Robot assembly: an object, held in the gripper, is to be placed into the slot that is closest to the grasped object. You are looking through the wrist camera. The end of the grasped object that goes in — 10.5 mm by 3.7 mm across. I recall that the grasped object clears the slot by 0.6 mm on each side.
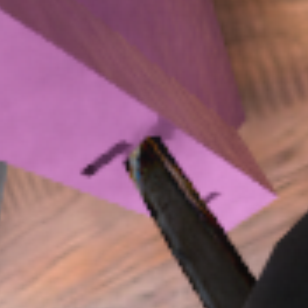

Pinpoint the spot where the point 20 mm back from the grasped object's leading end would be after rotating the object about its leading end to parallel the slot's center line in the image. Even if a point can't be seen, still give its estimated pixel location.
[187, 229]

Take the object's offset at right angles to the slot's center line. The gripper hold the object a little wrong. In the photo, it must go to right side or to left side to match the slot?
Left side

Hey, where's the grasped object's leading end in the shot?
[140, 149]

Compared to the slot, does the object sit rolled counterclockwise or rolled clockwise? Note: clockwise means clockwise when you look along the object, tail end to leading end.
counterclockwise

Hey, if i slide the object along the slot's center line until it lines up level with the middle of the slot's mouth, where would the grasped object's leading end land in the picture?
[137, 144]

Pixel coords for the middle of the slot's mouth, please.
[106, 158]

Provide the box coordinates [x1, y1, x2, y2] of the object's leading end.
[122, 135, 159, 163]
